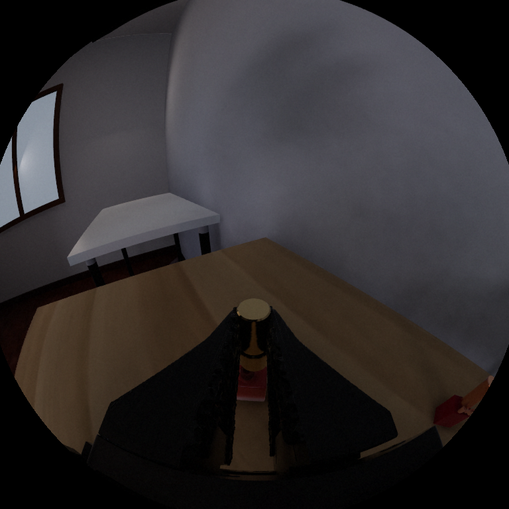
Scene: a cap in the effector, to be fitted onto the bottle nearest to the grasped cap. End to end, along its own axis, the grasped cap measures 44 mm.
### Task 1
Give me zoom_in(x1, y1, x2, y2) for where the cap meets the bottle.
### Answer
zoom_in(200, 310, 310, 420)
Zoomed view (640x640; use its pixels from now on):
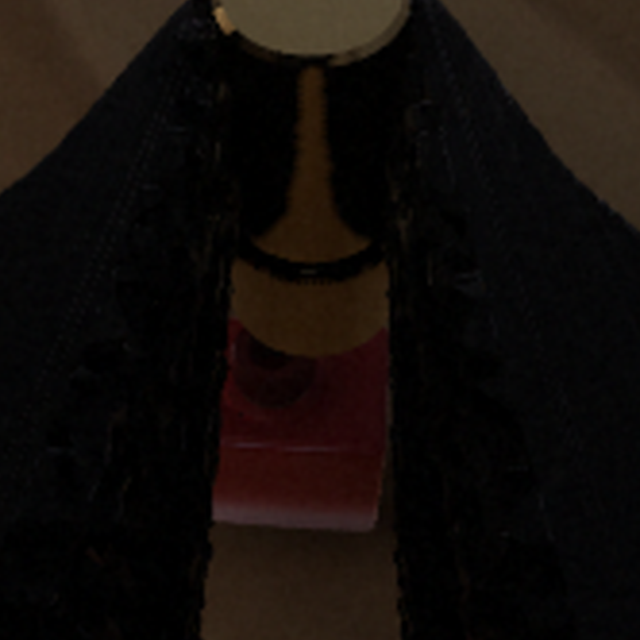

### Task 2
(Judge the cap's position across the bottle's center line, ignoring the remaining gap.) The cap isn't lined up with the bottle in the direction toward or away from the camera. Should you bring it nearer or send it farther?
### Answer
Farther

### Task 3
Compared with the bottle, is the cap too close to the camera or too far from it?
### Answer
Too close
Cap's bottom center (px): x=313, y=286
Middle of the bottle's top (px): x=271, y=347
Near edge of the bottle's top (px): x=272, y=381
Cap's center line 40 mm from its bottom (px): x=311, y=23
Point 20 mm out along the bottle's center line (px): x=265, y=274
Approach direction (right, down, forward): [0.00, 0.89, 0.46]
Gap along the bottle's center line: 32.6 mm
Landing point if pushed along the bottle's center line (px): x=315, y=406
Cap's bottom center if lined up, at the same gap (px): x=261, y=217
